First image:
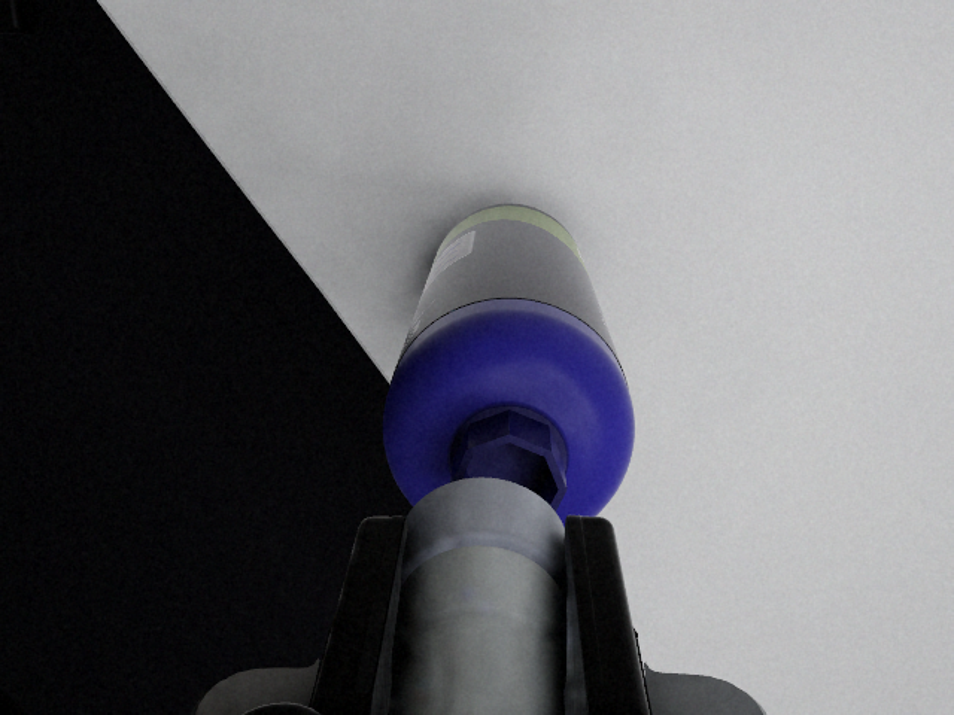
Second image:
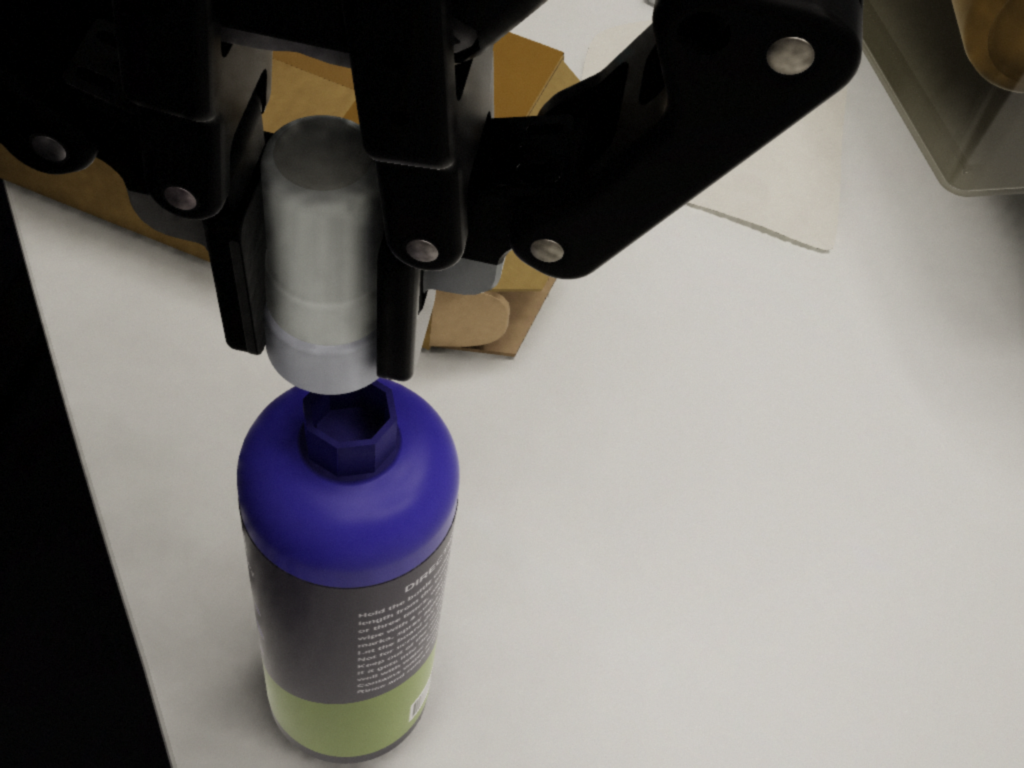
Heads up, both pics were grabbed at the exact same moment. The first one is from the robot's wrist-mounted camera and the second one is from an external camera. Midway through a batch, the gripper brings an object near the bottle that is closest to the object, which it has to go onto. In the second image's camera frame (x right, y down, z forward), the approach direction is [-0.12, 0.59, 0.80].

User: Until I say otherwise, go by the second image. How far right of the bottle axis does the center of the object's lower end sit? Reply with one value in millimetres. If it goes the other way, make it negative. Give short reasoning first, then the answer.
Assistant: Leading end at (332,340), bottle at (350,408)
Gap along the axis ≈ 20.6 mm
Pushed straight on, it lands at (333,403)
Its miss has a component of 16.7 px left
Scale that way ≈ 4.9 px/mm
Offset = 16.7 / 4.9 = 3.4 mm
Answer: -3.4
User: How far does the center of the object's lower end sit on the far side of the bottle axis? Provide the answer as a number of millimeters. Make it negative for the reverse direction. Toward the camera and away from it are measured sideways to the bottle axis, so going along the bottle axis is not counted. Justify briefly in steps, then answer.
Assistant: The second image: leading end at (332,340), bottle at (350,408)
The first image: leading end at (483,548), bottle at (508,487)
Let g be the gap along the axis, d the offset away from the second image's camera, and s the offset to the right in the second image
s ≈ -3.4 mm
In the second image it looks 13.0 mm out along the axis: 0.58 g + 0.82 d + 0.01 s = 13.0
In the first image it looks 8.9 mm out along the axis: 0.46 g - 0.86 d - 0.22 s = 8.9
Solving: g = 20.4 mm, d = 1.4 mm
Answer: 1.4
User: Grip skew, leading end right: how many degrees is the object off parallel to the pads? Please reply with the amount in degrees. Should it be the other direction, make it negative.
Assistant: 0
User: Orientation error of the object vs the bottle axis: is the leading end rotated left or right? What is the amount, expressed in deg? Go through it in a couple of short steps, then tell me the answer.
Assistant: Leading end at (332,340)
50 mm back along its center line: (323,159)
If it were straight, that would be at (328,141)
The difference has a component of 5.4 px left
At about 6.51 px/mm, that's 5.4 / 6.51 = 0.8 mm
Its rear end leans asin(0.8 / 50) = 1° that way, so its leading end points right
Answer: Right, 1°
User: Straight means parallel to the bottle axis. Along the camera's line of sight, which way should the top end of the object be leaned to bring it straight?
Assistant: Away from the camera
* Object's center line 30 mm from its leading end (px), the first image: (477,701)
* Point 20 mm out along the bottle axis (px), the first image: (508,549)
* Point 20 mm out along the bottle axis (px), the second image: (350,348)
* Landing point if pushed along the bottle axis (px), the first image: (486,484)
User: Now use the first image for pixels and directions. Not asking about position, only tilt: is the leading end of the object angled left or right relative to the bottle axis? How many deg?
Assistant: 0°
